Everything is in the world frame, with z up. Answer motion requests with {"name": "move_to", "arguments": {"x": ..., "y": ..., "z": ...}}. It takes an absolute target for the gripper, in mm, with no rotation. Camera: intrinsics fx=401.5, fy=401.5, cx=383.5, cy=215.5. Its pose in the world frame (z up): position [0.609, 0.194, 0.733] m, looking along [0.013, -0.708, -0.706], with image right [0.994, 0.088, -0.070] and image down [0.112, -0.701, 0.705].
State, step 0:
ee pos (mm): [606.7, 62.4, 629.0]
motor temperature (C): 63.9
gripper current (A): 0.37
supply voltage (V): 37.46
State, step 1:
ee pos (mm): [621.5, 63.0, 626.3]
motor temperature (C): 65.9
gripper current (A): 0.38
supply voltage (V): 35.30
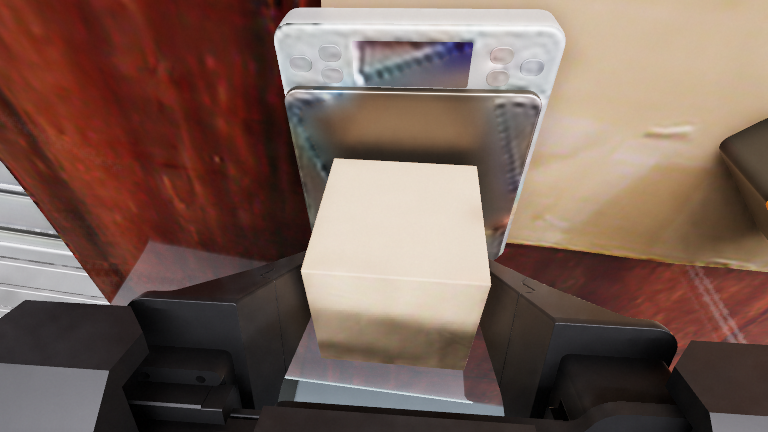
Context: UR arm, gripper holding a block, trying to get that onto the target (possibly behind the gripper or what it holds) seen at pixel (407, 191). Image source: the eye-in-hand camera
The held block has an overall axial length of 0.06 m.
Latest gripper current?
0.38 A
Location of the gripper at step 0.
[606.7, 62.4, 629.0]
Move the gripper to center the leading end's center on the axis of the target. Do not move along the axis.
{"name": "move_to", "arguments": {"x": 622.8, "y": 70.3, "z": 626.3}}
